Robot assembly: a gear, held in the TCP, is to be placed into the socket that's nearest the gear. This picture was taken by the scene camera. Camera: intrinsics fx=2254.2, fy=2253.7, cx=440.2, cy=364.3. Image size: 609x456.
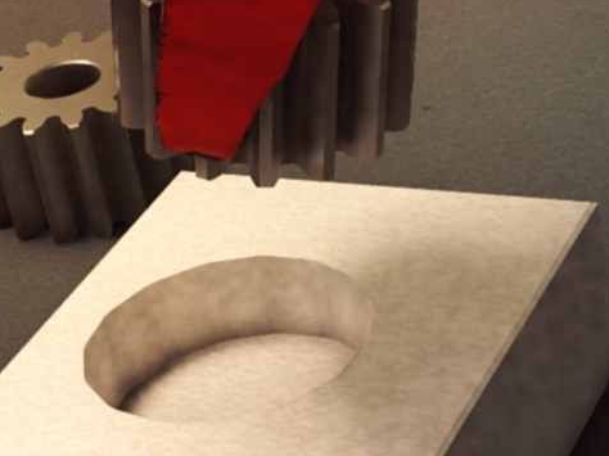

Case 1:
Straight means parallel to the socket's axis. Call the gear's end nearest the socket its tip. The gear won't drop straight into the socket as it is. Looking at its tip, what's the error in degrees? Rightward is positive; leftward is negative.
-10°
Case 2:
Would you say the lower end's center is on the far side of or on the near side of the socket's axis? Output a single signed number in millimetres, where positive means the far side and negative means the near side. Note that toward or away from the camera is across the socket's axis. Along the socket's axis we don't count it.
-3
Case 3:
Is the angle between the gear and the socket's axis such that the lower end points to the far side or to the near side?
Far side
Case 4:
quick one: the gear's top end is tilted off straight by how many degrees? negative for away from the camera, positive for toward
+10°
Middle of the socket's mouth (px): [227, 335]
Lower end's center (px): [264, 98]
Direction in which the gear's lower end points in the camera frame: [-0.06, 0.74, 0.67]
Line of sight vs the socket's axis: 58°
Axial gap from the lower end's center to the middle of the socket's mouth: 39 mm
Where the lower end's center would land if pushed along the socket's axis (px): [312, 325]
